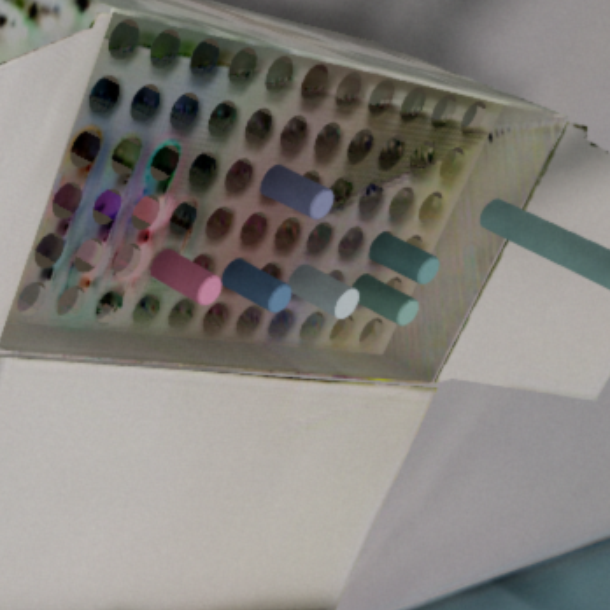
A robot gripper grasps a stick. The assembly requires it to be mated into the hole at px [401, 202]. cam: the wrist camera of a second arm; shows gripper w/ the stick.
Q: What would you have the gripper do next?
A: Move the stick 6.8 mm toward the bottom of the picture and 2.4 mm nearer to the camera. Then guide it straight in.
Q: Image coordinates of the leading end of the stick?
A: (490, 212)
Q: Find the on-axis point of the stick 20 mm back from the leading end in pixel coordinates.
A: (548, 240)
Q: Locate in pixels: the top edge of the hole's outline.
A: (409, 186)
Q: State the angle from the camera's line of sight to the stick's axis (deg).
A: 56
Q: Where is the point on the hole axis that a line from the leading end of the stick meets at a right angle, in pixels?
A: (470, 235)
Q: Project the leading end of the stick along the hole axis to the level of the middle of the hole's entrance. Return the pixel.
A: (419, 180)
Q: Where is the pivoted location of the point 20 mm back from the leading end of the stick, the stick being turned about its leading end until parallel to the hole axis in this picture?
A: (548, 239)
